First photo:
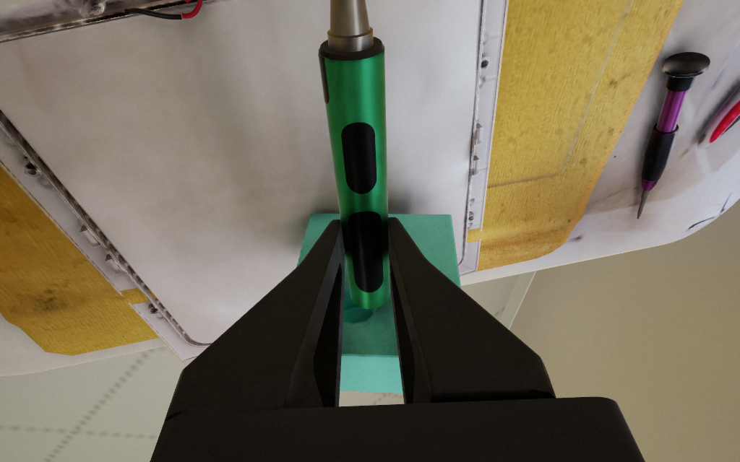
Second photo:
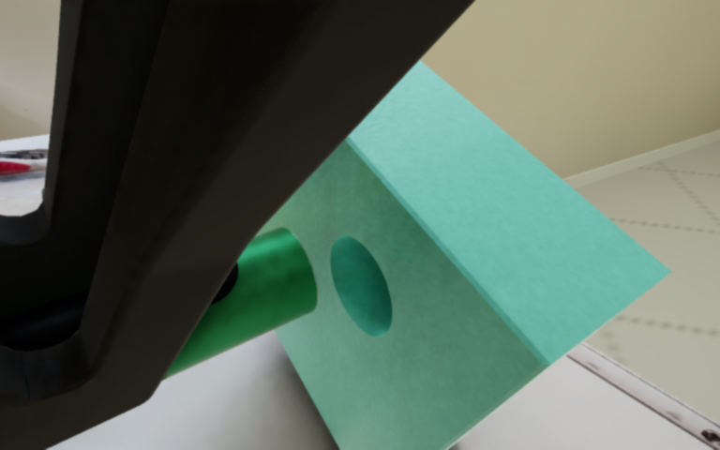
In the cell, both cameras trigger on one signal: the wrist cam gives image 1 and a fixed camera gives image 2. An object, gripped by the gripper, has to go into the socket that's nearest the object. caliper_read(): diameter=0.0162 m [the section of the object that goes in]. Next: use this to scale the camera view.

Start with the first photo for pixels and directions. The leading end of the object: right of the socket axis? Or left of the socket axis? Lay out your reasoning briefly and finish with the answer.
Leading end at [370, 294], socket at [354, 303]
Gap along the axis ≈ 8.9 mm
Pushed straight in, it lands at [371, 307]
Its miss has a component of 16.5 px right
Scale that way ≈ 2.37 px/mm
Offset = 16.5 / 2.37 = 7.0 mm
Final answer: Right
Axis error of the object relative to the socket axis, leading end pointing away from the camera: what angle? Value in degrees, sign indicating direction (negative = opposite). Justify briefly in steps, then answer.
If it were straight, the object would be seen about 38° from end-on
It's seen about 38° from end-on
Its tail end leans 38 - 38 = 0°
Final answer: 0
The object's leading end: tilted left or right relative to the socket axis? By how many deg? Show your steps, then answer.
Leading end at [370, 294]
50 mm back along its center line: [362, 196]
If it were straight, that would be at [363, 196]
The difference has a component of 0.7 px left
At about 3.13 px/mm, that's 0.7 / 3.13 = 0.2 mm
Its tail end leans asin(0.2 / 50) = 0° that way
Final answer: 0°
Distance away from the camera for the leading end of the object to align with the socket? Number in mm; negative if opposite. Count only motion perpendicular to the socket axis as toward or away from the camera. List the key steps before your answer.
The first photo: leading end at [370, 294], socket at [354, 303]
The second photo: leading end at [297, 268], socket at [358, 286]
Let g be the gap along the axis, d the offset away from the first photo's camera, and s the offset to the right in the first photo
s ≈ 7.0 mm
In the first photo it looks 3.0 mm out along the axis: 0.6 g + 0.8 d - 0.03 s = 3.0
In the second photo it looks 8.6 mm out along the axis: 0.89 g + 0.38 d + 0.25 s = 8.6
Solving: g = 8.8 mm, d = -2.6 mm
Final answer: +2.6
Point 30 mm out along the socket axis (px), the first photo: [348, 255]
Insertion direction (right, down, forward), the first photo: [0.04, 0.73, 0.68]
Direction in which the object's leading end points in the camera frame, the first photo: [0.05, 0.73, 0.68]
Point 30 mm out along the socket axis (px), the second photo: [192, 360]
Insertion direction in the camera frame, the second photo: [0.81, -0.29, 0.51]
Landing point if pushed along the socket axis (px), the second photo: [339, 252]
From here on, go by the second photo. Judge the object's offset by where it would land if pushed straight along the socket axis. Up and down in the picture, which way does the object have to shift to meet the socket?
Down
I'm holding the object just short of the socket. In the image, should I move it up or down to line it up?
down
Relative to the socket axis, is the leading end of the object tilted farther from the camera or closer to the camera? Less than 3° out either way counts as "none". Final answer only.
none
